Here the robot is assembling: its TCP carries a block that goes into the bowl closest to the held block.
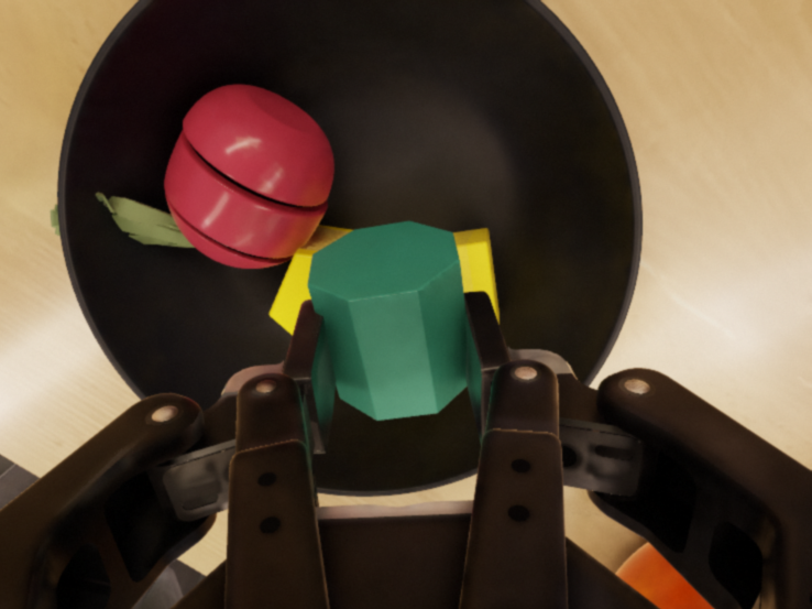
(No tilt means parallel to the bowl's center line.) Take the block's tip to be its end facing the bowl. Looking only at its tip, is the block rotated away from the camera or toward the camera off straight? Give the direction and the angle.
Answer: Toward the camera, 9.0°
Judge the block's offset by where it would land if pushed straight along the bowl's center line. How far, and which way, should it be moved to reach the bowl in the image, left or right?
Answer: 15.8 mm left
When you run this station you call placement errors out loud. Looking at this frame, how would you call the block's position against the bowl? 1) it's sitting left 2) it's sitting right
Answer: 2
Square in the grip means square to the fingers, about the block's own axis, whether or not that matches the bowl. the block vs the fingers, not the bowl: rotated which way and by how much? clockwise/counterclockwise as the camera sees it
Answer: counterclockwise, 5.3°
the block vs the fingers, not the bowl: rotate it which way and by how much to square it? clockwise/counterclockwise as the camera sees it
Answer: clockwise, 5.3°
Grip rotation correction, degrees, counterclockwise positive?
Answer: -5.3°
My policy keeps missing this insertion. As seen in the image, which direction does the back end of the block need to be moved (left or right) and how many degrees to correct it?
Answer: Left, 8.0 degrees
